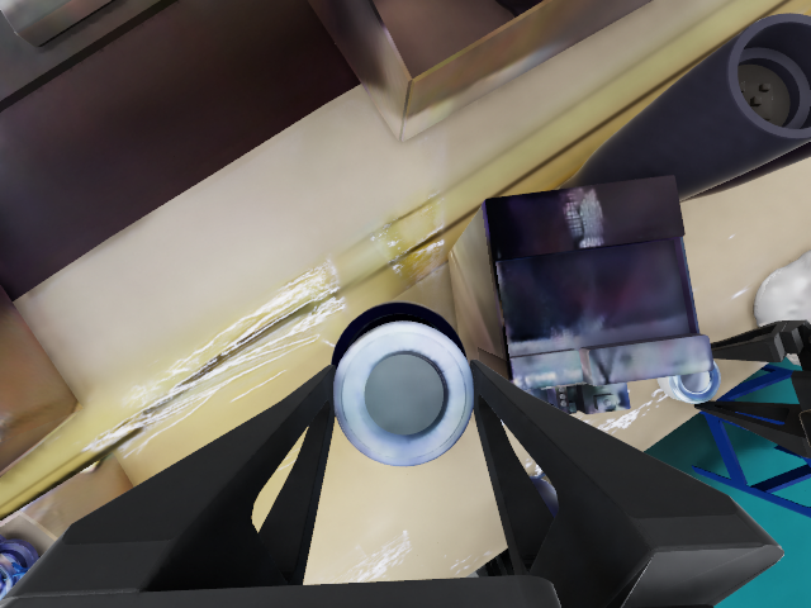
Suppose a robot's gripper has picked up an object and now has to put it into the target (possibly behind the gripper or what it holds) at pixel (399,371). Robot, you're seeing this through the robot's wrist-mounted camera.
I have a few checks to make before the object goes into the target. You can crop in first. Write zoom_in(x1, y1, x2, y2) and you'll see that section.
zoom_in(290, 270, 490, 470)
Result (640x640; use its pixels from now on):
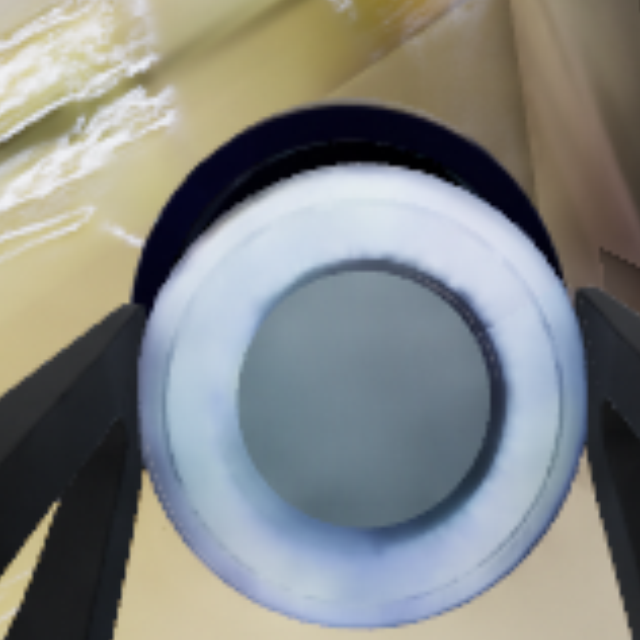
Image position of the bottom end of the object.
[362, 368]
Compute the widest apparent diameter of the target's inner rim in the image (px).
375 px
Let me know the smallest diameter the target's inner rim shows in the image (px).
367 px
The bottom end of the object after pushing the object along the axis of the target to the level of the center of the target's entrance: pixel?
[363, 340]
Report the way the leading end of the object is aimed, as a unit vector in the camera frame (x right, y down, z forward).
[-0.02, 0.04, 1.00]
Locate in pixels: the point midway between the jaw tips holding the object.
[362, 331]
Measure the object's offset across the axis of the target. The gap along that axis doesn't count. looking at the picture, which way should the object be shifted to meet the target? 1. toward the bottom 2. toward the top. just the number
2
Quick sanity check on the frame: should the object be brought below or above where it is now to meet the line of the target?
Above
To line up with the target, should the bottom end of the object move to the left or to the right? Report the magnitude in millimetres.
left, 2.5 mm
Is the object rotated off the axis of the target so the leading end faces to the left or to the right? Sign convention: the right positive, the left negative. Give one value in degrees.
-1
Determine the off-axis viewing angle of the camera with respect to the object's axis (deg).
15 deg
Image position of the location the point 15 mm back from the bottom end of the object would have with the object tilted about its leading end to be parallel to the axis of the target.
[361, 400]
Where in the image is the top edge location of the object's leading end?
[362, 163]
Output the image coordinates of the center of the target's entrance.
[348, 325]
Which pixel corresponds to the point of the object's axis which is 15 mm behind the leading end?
[363, 400]
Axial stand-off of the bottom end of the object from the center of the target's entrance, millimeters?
Hard to tell when looking along the axis: about 8 to 23 mm. A side view would settle it.
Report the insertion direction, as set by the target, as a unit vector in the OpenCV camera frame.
[0.00, 0.04, 1.00]
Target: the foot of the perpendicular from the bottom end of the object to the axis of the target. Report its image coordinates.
[345, 351]
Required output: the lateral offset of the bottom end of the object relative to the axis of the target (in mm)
3.6 mm
